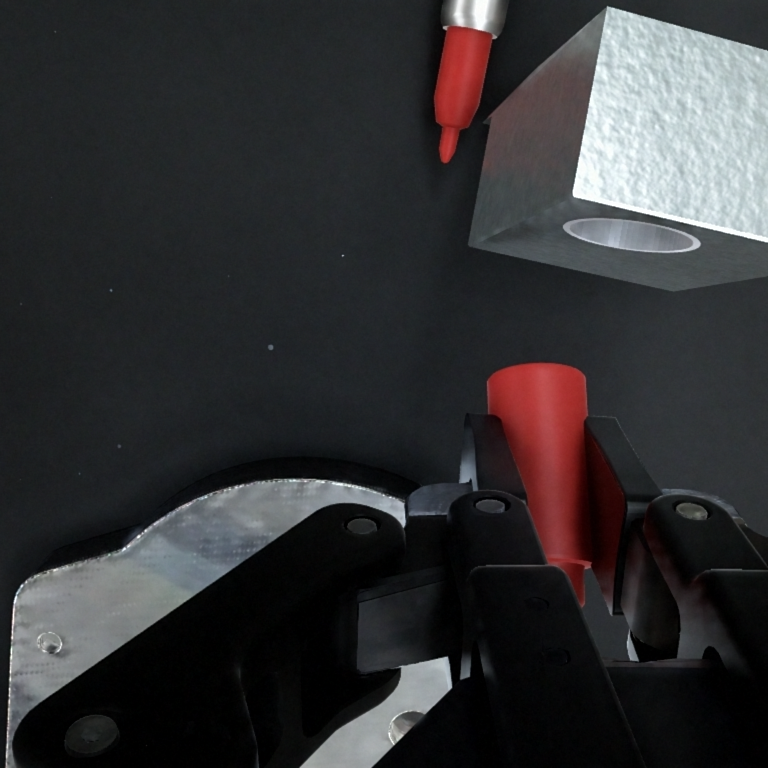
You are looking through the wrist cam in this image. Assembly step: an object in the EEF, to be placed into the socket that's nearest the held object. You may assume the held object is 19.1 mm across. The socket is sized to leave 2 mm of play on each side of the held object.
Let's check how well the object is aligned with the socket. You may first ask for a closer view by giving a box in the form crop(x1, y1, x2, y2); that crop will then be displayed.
crop(318, 110, 768, 560)
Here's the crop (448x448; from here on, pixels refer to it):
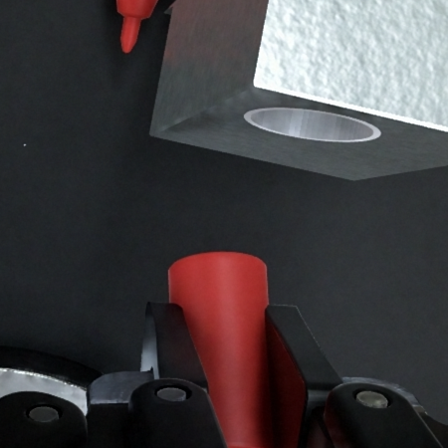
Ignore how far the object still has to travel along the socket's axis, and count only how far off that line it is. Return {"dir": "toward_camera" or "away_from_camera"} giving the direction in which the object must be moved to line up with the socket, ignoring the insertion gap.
{"dir": "toward_camera"}
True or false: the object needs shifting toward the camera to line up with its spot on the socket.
True
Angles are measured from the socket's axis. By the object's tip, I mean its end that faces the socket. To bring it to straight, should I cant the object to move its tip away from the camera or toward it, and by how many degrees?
Tip toward the camera, 17°
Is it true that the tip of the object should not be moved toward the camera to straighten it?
No
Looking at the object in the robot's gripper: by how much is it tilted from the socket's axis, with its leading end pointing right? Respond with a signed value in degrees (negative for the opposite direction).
-13
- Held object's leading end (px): (216, 268)
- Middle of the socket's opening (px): (310, 125)
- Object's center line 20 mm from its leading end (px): (221, 366)
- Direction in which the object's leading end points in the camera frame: [0.02, -0.94, 0.33]
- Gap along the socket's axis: 29.9 mm
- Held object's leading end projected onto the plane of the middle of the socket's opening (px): (244, 120)
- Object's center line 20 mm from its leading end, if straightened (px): (198, 367)
